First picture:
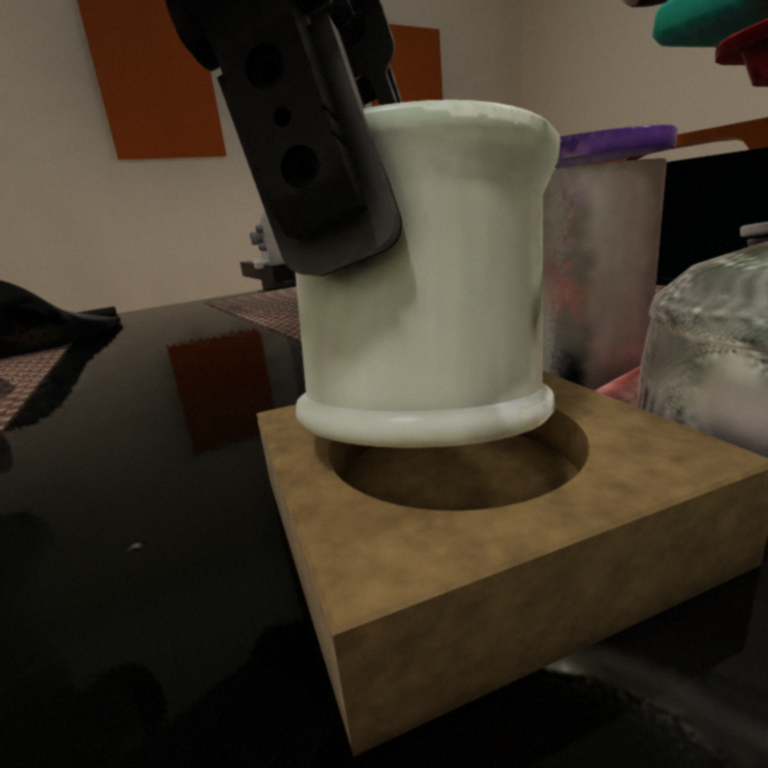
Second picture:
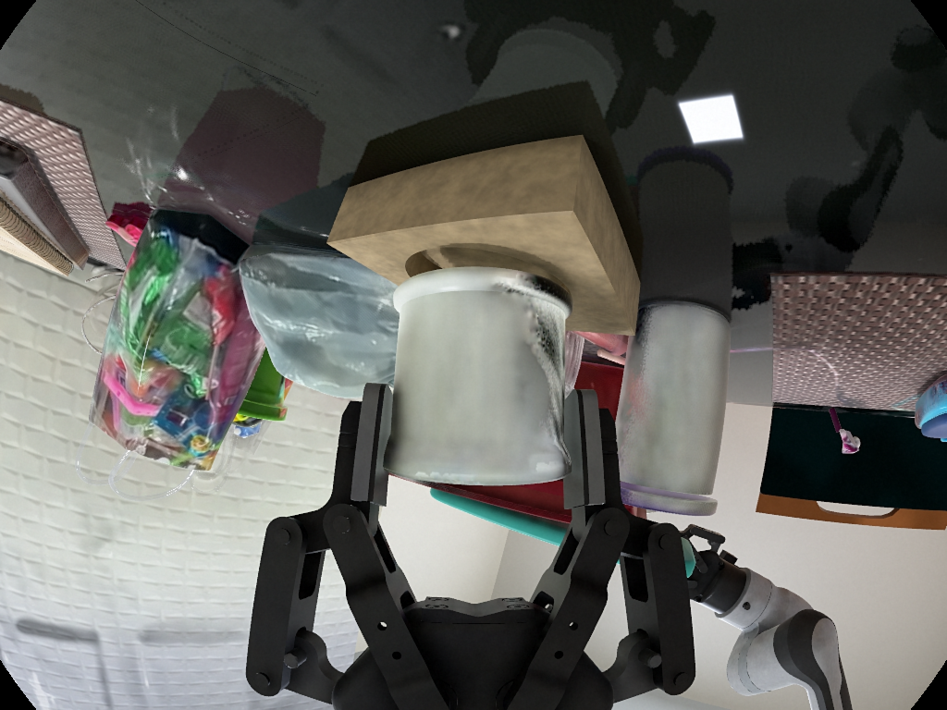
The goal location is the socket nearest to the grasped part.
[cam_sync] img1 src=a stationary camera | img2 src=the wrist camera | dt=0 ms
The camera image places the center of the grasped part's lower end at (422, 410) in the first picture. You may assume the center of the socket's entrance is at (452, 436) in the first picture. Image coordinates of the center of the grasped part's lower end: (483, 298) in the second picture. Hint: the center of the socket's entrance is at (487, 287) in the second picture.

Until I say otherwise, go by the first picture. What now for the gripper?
Swing the grasped part's back end 10° towards the camera, pivoting on its leading end. Move the grasped part 7.4 mm right and 0.6 mm towards the camera. Then slide it straight in.
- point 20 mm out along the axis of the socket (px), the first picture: (448, 363)
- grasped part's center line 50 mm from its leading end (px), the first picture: (414, 208)
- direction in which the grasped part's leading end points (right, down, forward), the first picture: [0.05, 0.98, 0.17]
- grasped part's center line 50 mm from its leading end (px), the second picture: (476, 438)
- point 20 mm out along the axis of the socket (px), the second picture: (476, 336)
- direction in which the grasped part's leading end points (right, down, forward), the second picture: [0.05, -0.99, 0.16]
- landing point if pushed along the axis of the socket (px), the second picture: (487, 280)
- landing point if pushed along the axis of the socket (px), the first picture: (424, 436)
